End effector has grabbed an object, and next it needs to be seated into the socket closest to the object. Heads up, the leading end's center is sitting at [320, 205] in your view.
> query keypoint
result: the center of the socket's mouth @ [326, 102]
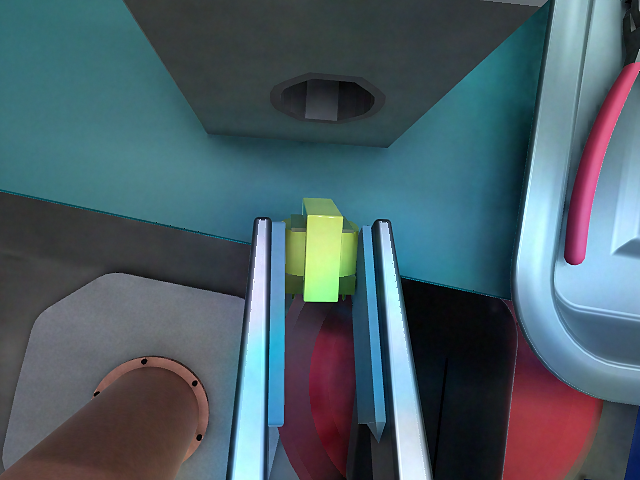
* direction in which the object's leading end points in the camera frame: [0.05, -0.97, -0.24]
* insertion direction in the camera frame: [0.06, -1.00, 0.02]
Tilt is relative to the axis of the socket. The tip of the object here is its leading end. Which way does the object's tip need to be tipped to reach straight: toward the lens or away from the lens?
Away from the lens, by 15°.
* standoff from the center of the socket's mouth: 25 mm
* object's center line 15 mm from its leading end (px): [317, 263]
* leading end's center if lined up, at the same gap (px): [321, 204]
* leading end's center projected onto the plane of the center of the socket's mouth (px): [326, 105]
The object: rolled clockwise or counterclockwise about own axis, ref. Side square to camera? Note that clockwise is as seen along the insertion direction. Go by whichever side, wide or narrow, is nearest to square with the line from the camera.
clockwise
